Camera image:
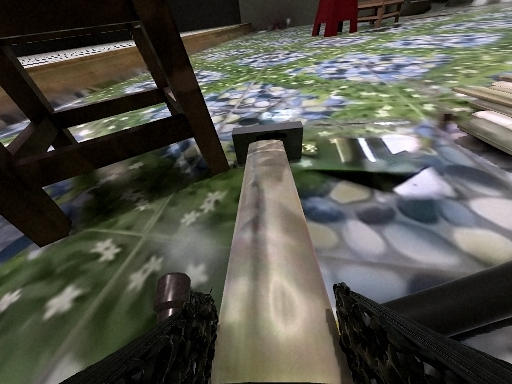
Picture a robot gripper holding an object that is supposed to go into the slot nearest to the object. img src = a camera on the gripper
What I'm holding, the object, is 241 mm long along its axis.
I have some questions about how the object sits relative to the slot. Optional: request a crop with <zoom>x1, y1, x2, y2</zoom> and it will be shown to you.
<zoom>170, 80, 340, 250</zoom>
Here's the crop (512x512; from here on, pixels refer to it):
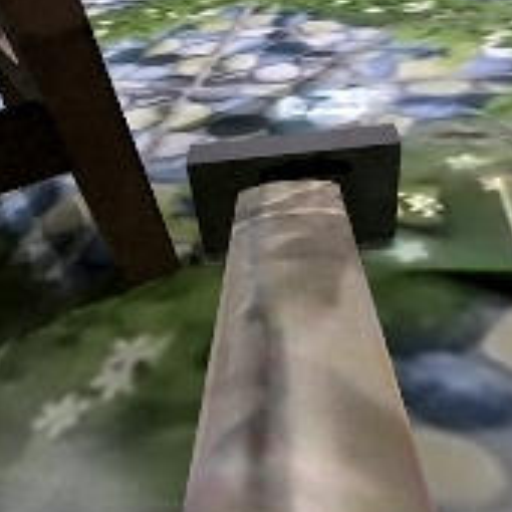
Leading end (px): (287, 190)
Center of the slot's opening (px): (304, 168)
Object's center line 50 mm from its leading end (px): (290, 229)
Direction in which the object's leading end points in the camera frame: [0.03, -0.53, 0.85]
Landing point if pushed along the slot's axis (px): (285, 159)
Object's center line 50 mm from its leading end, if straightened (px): (292, 251)
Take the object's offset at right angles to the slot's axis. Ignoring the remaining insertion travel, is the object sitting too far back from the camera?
No.
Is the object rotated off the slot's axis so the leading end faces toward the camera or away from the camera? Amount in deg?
Away, 11.1°
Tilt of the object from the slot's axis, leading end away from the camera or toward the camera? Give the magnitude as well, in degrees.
Away, 11.1°
